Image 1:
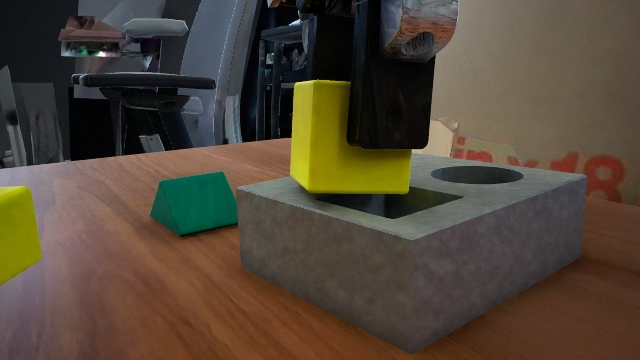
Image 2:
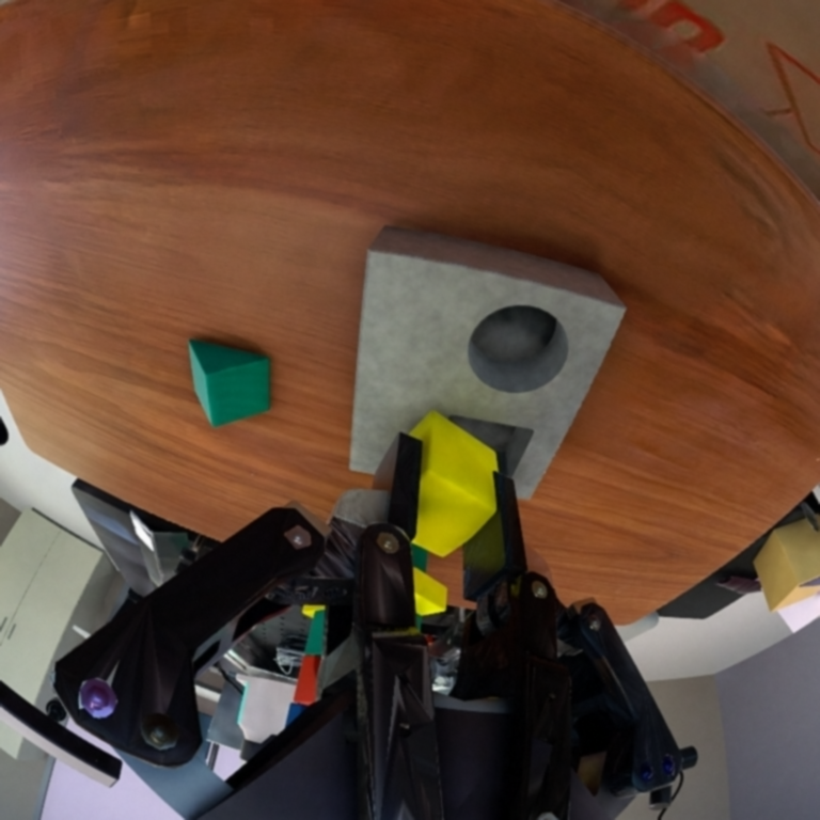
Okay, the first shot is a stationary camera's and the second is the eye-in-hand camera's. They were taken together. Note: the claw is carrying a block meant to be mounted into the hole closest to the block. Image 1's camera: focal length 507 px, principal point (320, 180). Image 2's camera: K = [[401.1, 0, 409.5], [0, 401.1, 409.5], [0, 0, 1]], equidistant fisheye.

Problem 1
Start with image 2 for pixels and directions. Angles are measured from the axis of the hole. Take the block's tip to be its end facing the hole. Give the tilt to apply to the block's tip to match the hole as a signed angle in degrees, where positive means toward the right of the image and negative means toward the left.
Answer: +2°
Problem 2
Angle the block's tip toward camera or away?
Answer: toward
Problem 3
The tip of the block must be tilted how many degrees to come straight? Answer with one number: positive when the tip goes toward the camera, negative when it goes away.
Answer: +6°
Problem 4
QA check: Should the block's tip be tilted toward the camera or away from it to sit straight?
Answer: The tip should be tilted 6° toward the camera.
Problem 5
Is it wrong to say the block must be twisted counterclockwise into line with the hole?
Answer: No
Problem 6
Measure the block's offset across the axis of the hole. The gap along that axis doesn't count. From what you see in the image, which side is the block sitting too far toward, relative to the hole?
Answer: The left
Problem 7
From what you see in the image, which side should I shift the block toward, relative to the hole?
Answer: The right
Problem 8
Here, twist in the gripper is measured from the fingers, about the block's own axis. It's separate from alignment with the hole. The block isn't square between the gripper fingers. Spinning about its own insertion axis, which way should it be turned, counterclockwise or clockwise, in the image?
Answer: counterclockwise
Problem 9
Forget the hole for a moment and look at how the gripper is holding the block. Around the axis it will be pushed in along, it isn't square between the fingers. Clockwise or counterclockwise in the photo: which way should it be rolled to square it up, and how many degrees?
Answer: counterclockwise, 10 degrees
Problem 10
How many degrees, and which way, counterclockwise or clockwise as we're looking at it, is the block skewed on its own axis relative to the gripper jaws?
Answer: 10 degrees clockwise
